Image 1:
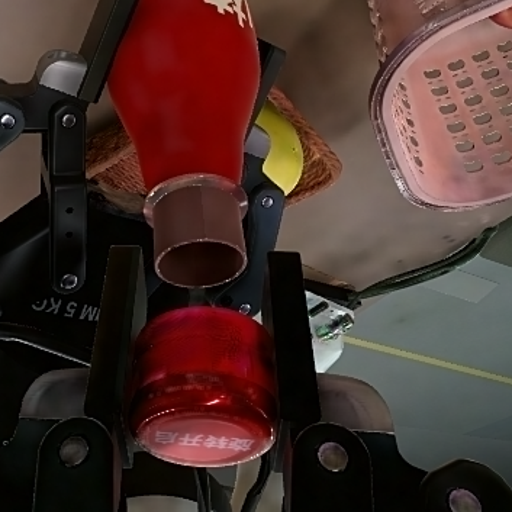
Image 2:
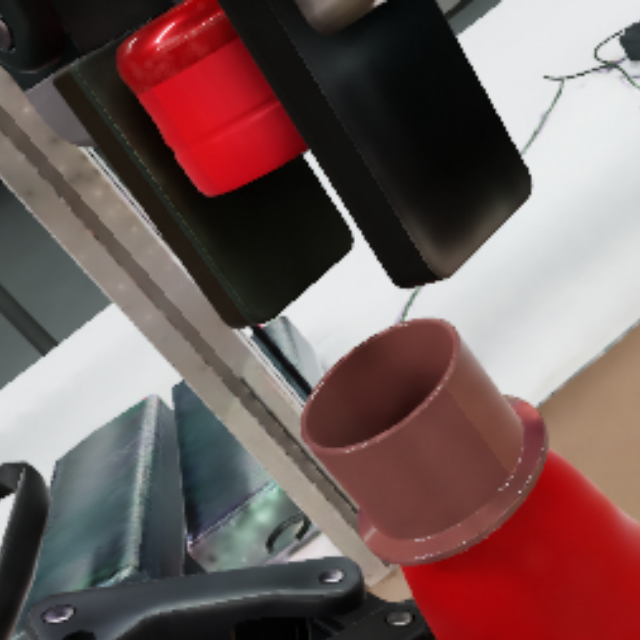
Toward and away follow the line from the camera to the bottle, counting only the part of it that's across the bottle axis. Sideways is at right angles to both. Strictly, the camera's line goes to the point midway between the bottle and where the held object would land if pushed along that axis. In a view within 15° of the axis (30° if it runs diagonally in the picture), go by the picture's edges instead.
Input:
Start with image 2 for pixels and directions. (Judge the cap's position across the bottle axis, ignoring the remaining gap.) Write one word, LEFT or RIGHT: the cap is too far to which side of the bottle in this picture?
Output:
RIGHT

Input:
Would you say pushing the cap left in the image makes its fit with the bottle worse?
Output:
No

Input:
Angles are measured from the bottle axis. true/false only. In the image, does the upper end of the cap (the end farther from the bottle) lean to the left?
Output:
false

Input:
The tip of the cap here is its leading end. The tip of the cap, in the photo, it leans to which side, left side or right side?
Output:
left

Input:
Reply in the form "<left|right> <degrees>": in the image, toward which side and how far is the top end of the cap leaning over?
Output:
right 3

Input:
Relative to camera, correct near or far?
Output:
Near

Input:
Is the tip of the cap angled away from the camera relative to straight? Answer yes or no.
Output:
no
